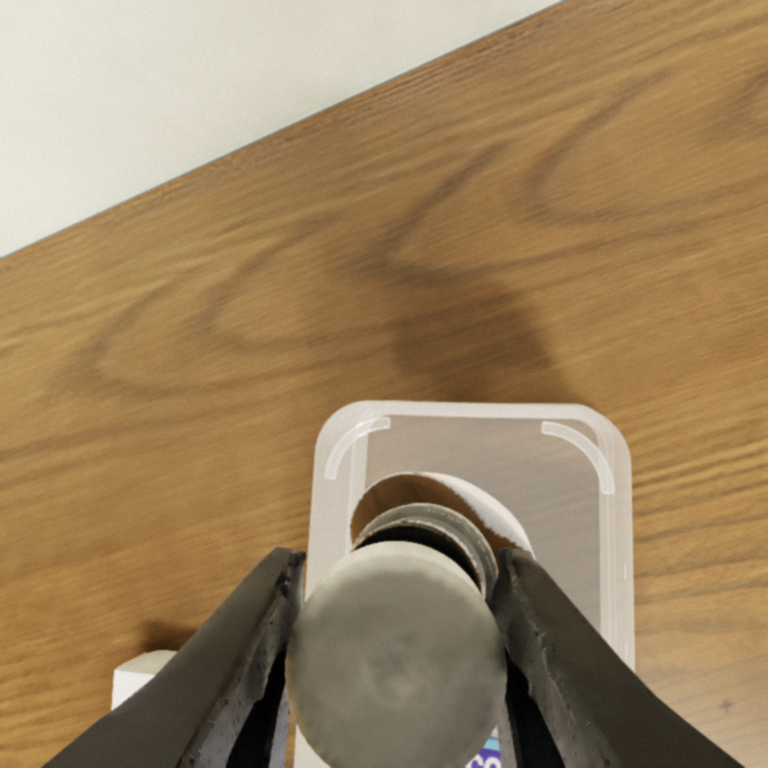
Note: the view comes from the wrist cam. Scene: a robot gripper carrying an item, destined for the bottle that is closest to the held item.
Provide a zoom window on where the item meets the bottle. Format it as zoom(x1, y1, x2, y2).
zoom(210, 408, 570, 768)
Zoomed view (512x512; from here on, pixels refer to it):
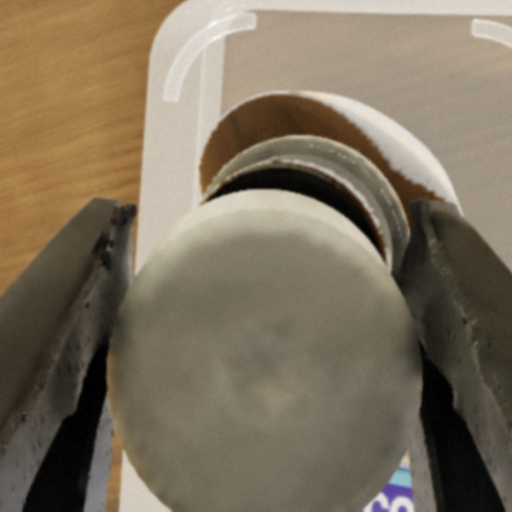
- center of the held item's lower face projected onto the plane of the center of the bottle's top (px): (275, 314)
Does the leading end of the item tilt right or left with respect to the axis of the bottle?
left
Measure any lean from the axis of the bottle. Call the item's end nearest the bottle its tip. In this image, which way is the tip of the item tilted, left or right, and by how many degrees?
Left, 11 degrees
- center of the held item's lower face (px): (264, 329)
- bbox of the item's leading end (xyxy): [128, 188, 402, 477]
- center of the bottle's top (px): (280, 270)
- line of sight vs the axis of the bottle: 15°
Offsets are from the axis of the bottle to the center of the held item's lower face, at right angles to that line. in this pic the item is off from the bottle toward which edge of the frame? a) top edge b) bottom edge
b
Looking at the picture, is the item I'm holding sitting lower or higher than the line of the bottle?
lower
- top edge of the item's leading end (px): (264, 188)
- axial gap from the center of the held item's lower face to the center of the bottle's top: 0.64 cm
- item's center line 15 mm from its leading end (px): (263, 374)
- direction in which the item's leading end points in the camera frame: [0.03, 0.15, 0.99]
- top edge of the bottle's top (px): (279, 162)
